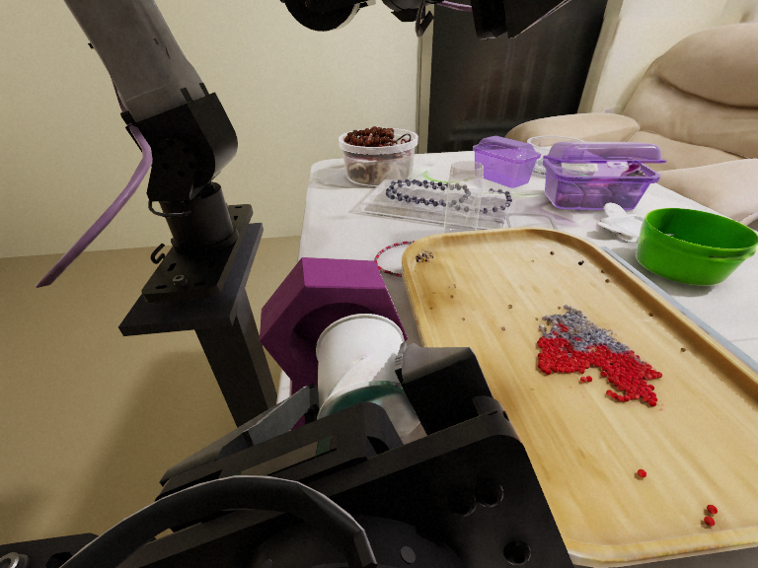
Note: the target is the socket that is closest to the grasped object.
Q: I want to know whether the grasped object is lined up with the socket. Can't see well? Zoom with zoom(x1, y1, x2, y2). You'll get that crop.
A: zoom(200, 230, 430, 460)
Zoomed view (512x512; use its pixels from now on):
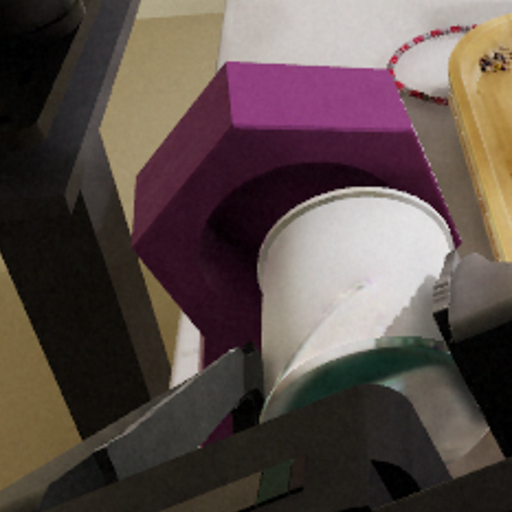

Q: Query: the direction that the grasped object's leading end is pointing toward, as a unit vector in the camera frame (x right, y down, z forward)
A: [-0.15, -0.58, 0.80]

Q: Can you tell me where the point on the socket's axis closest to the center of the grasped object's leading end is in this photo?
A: x=308, y=256

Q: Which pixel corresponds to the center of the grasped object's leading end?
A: x=356, y=261

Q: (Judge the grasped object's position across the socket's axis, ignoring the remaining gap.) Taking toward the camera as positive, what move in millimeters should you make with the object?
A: 5.5 mm

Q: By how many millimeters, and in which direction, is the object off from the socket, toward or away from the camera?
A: 5.5 mm away from the camera

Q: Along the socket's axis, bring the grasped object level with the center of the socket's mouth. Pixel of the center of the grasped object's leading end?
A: x=354, y=252

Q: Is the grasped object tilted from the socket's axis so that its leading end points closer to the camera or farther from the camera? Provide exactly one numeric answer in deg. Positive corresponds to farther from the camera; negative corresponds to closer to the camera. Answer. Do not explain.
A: -0.7

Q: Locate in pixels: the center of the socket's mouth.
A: x=306, y=247

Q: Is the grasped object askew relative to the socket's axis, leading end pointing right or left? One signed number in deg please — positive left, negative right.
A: -4.3

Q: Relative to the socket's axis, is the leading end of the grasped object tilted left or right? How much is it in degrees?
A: 4.3° right

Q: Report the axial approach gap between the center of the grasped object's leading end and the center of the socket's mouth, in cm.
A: 0.32
